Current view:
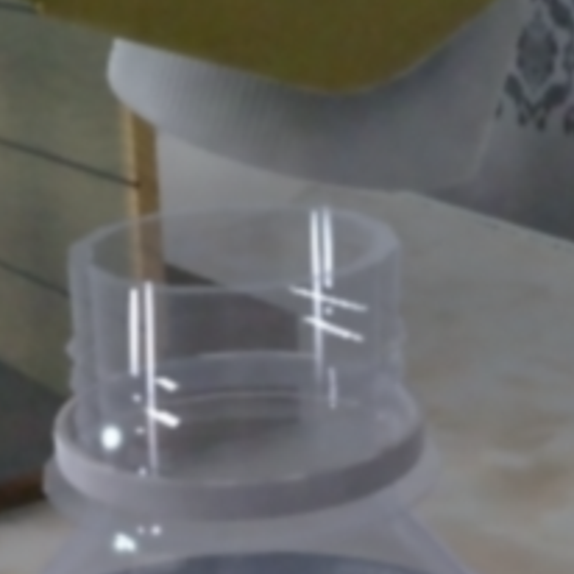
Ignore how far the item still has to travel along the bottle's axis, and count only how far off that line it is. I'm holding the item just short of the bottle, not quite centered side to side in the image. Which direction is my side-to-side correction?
Leftward.
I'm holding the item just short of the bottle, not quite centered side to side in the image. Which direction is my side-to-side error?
Rightward.
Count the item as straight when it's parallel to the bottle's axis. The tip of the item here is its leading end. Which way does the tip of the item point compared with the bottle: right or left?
Left
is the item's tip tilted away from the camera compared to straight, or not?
yes
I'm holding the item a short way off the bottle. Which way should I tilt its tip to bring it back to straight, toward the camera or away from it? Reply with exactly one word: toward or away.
toward
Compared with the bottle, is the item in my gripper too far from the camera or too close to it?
It's too far from the camera.
